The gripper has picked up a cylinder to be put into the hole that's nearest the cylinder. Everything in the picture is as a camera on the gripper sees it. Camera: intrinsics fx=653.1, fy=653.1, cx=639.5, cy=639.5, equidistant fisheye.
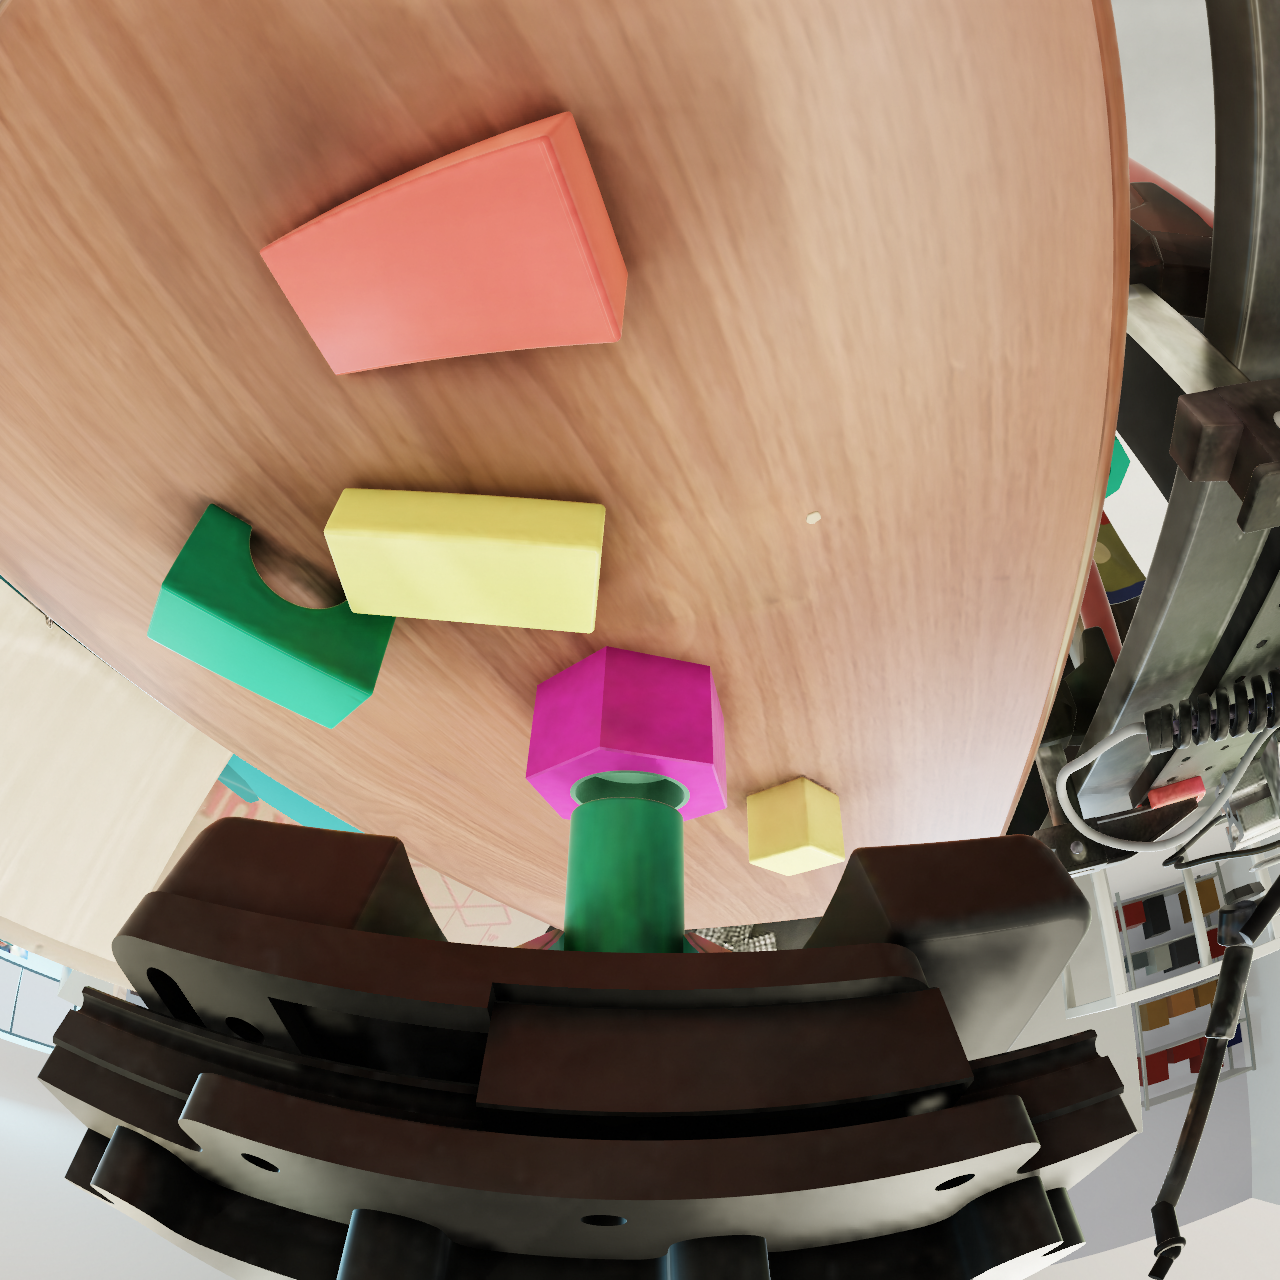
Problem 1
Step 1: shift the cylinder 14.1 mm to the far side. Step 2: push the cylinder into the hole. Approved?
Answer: Yes. It's already straight, so go ahead.
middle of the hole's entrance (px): [629, 796]
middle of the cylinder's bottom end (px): [627, 817]
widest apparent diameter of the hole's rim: 109 px
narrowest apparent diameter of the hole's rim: 43 px
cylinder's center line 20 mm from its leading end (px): [624, 889]
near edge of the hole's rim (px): [630, 772]
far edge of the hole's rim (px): [629, 815]
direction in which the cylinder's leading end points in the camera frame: [0.02, -0.81, 0.59]
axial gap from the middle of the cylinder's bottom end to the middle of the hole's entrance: 12.2 mm
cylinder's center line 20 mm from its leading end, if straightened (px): [624, 889]
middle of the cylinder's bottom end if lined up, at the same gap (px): [628, 834]
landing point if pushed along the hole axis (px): [628, 775]
